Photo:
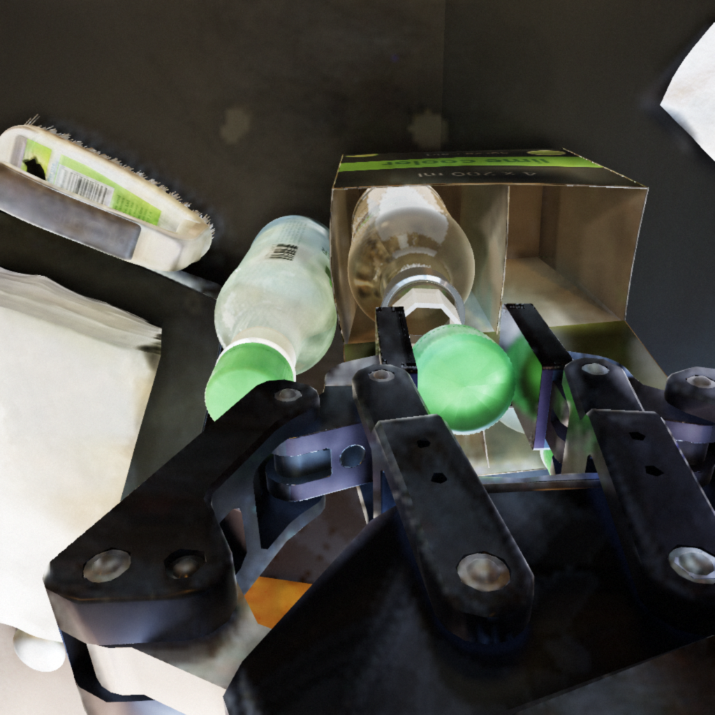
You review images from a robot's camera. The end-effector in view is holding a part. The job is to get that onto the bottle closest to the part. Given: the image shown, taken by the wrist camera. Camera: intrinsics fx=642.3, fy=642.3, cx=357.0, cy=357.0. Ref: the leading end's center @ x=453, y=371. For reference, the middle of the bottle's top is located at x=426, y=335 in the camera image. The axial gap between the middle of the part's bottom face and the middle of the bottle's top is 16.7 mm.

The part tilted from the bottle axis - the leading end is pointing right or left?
Left
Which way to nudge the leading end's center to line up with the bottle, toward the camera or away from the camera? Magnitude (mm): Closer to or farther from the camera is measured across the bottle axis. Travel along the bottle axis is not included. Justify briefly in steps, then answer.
Leading end at x=453, y=371, bottle at x=426, y=335
Gap along the axis ≈ 16.7 mm
Pushed straight on, it lands at x=446, y=347
Its miss has a component of 17.0 px away from the camera
Scale that way ≈ 3.19 px/mm
Offset = 17.0 / 3.19 = 5.3 mm
Answer: Toward, 5.3 mm
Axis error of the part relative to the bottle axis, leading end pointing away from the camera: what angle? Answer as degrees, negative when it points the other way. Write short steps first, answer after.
Leading end at x=453, y=371
10 mm back along its center line: x=459, y=380
If it were straight, that would be at x=458, y=388
The difference has a component of 7.3 px toward the camera
At about 3.55 px/mm, that's 7.3 / 3.55 = 2.1 mm
Its back end leans asin(2.1 / 10) = 12° that way, so its leading end points away from the camera
Answer: 12
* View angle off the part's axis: 15°
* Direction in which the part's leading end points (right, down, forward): [-0.02, -0.19, 0.98]
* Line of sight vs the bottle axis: 22°
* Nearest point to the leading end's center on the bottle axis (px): x=432, y=358
